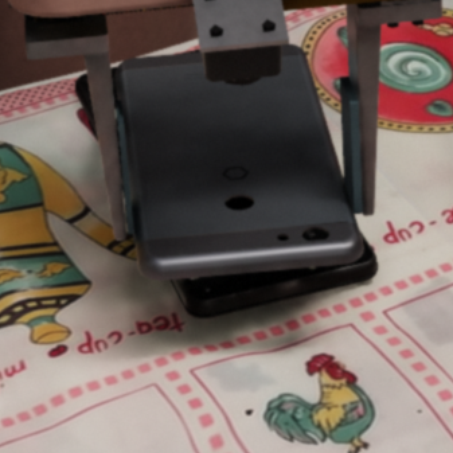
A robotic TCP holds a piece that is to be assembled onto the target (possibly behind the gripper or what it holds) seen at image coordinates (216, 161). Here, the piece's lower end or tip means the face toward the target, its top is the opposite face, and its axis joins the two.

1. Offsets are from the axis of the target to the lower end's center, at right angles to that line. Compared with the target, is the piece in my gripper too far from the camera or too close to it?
It's too close to the camera.
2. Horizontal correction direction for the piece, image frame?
left
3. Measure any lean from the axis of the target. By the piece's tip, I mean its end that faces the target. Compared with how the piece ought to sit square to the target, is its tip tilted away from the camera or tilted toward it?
Toward it
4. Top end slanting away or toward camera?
away
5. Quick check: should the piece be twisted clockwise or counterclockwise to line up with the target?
counterclockwise
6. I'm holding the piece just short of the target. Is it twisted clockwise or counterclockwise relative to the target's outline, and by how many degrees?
Clockwise, 14 degrees.
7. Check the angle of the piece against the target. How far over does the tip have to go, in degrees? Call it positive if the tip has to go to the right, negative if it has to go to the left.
-3°
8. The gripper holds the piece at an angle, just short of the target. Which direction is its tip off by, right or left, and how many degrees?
Right, 3 degrees
